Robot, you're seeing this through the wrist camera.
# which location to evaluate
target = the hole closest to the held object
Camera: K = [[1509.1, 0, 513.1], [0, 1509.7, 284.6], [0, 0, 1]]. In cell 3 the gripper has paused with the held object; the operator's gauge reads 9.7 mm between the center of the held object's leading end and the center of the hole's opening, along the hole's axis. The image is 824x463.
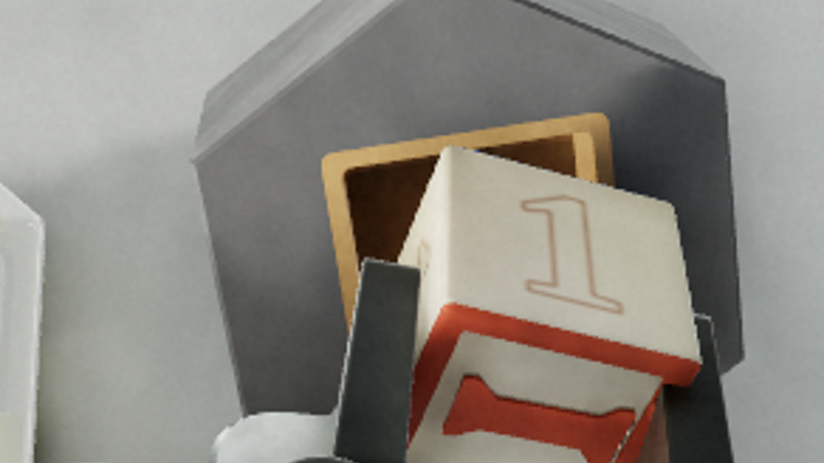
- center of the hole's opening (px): (481, 267)
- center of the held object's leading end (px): (521, 258)
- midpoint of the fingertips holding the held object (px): (525, 345)
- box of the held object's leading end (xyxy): [374, 138, 676, 363]
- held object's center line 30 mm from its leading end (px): (529, 428)
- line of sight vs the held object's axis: 40 degrees
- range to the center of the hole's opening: 20.5 cm
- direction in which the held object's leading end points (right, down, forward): [-0.03, -0.66, 0.75]
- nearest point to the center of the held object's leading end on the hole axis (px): (490, 293)
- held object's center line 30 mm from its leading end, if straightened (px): (557, 351)
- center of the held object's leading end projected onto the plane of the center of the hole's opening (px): (511, 234)

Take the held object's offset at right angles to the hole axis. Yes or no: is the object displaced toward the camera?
Yes

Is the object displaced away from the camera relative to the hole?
No

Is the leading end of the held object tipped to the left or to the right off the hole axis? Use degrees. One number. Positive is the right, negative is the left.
+11

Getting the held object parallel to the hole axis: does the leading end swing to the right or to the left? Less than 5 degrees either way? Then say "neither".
left

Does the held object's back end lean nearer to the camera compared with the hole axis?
no

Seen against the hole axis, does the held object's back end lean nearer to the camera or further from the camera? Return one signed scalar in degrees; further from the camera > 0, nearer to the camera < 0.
+18

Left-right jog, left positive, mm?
5.3 mm

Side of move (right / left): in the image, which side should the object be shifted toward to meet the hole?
Left

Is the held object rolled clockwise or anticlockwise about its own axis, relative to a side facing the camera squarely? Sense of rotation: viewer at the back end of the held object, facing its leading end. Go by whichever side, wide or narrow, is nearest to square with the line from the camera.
clockwise

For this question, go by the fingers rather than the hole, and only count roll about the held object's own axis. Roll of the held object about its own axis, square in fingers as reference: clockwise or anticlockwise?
clockwise

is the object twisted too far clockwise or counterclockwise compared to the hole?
clockwise
